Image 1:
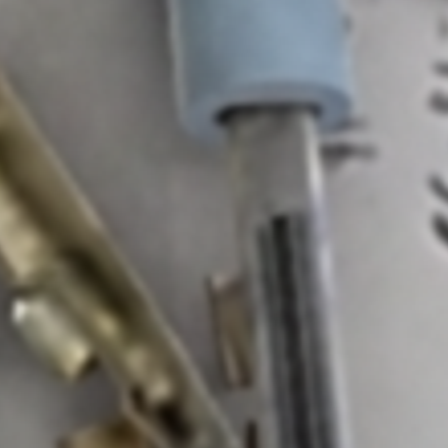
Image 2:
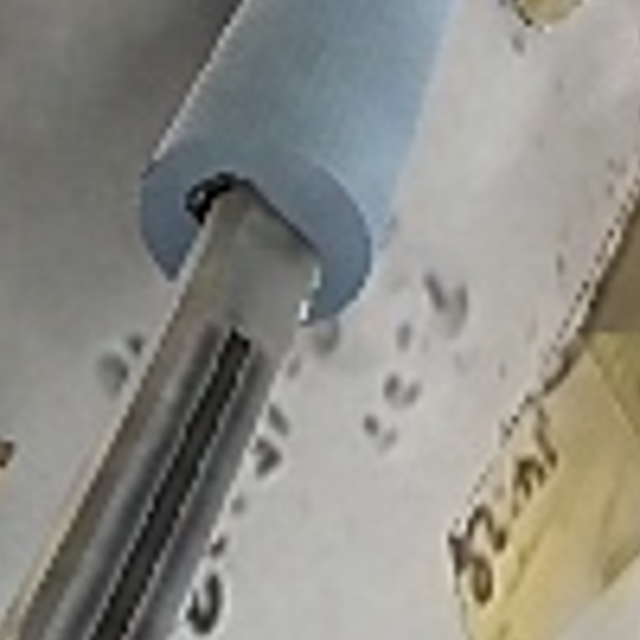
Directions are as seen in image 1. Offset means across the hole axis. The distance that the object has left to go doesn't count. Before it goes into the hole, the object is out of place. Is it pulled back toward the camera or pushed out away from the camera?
Pulled back

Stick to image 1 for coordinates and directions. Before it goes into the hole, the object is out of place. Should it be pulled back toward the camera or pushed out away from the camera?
Pushed out

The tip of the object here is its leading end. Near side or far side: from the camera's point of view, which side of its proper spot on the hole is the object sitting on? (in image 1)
Near side

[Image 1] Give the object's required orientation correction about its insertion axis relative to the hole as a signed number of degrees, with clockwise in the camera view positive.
11°

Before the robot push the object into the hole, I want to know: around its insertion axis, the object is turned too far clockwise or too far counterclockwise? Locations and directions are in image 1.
Too far counterclockwise
